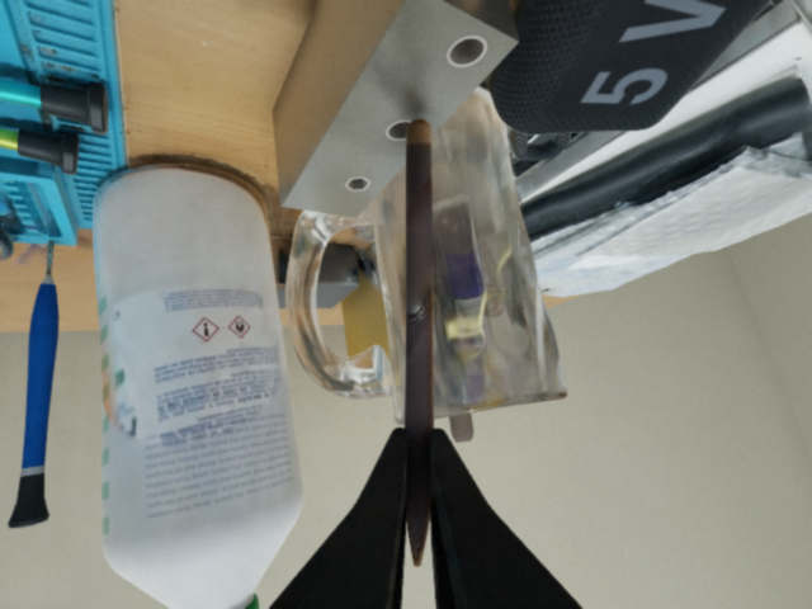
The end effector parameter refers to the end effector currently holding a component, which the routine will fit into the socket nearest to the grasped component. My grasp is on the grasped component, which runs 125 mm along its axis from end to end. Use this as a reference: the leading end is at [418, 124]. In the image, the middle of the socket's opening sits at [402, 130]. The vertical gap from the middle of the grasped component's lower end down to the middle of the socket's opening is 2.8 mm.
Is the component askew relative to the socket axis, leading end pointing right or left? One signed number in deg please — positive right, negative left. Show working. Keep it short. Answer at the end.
Leading end at [418, 124]
50 mm back along its center line: [418, 274]
If it were straight, that would be at [447, 271]
The difference has a component of 29.1 px left
At about 3.51 px/mm, that's 29.1 / 3.51 = 8.3 mm
Its back end leans asin(8.3 / 50) = 10° that way, so its leading end points right
Answer: 10
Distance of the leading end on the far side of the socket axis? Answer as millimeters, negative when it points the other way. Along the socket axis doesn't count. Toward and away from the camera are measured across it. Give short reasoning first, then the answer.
Leading end at [418, 124], socket at [402, 130]
Gap along the axis ≈ 2.8 mm
Pushed straight in, it lands at [417, 117]
Its miss has a component of 9.6 px toward the camera
Scale that way ≈ 2.08 px/mm
Offset = 9.6 / 2.08 = 4.6 mm
Answer: -4.6
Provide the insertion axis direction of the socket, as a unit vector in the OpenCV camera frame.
[-0.16, -0.95, 0.27]
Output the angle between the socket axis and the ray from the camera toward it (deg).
52 deg
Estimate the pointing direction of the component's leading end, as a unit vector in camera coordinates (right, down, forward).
[0.01, -0.97, 0.25]
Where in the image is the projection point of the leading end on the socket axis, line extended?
[403, 137]
